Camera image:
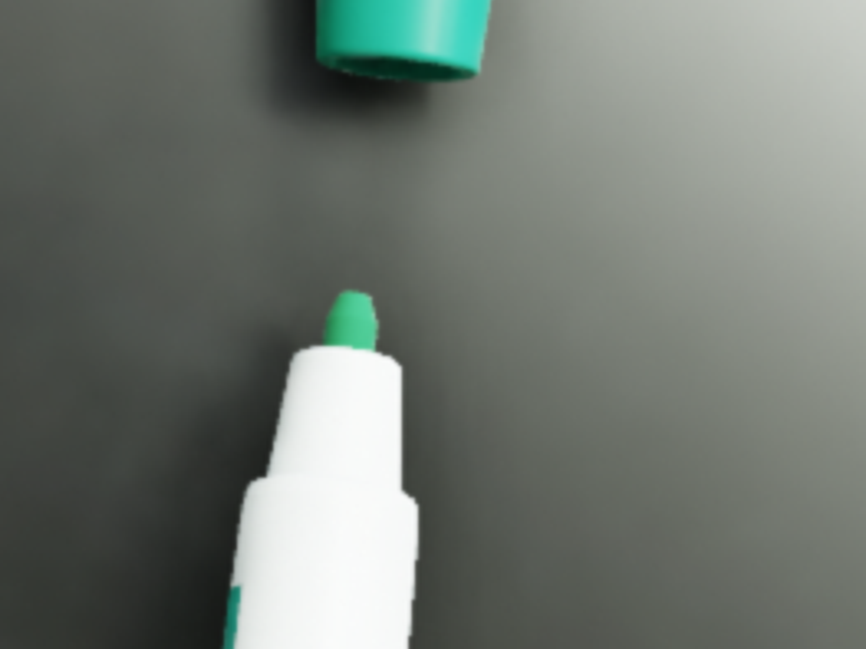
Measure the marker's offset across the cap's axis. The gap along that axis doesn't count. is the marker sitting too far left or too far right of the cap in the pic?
too far left

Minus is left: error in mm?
-2 mm

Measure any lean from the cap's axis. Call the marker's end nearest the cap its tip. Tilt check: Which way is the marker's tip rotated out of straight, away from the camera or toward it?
The tip is rotated 15.4° away from the camera.

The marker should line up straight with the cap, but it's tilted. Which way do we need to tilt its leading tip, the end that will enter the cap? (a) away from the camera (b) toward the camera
b

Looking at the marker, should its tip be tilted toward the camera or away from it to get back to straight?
toward
